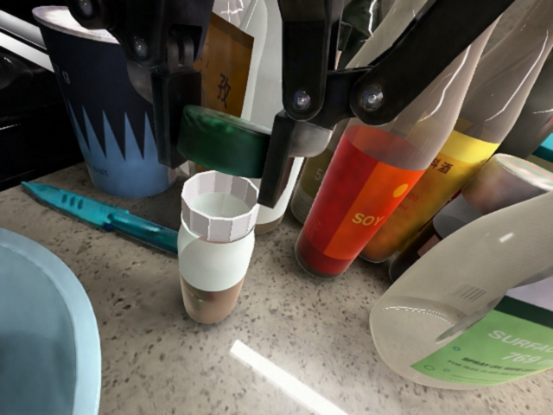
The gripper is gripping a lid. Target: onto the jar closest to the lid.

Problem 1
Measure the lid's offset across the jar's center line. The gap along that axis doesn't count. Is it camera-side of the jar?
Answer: No.

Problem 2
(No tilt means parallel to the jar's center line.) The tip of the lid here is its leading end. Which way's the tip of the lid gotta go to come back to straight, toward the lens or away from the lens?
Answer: Away

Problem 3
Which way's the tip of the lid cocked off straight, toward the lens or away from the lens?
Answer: Toward

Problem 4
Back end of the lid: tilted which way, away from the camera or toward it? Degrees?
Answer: Away from the camera, 18°

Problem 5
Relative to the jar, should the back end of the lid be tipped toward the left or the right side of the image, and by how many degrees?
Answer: Toward the left side, 7 degrees

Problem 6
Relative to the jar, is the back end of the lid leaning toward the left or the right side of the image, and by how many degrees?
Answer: Toward the right side, 7 degrees
